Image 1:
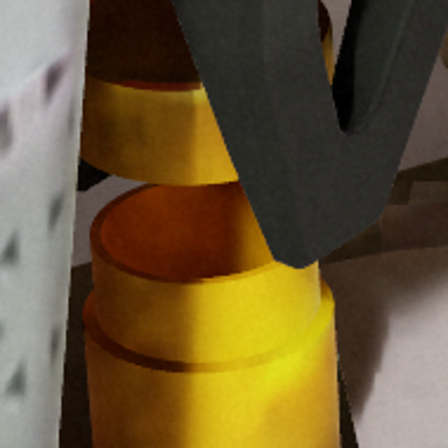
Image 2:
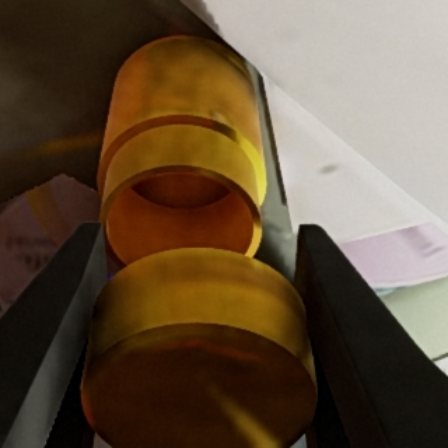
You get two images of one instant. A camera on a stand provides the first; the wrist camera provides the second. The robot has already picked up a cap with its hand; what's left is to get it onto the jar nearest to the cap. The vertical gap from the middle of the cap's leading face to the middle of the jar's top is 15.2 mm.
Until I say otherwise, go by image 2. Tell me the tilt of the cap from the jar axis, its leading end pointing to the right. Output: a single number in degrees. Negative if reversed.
+0.3
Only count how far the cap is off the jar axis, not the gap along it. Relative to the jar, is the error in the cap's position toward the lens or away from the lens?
Away from the lens
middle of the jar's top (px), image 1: (202, 227)
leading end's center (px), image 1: (200, 119)
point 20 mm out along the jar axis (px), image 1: (191, 63)
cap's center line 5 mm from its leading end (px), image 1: (197, 77)
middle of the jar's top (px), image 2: (180, 230)
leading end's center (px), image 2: (199, 326)
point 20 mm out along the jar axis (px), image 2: (176, 345)
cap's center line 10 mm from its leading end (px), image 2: (198, 397)
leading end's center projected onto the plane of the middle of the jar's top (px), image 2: (199, 242)
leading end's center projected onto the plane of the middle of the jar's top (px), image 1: (208, 244)
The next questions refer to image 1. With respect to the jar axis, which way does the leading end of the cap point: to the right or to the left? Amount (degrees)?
right, 0.7°
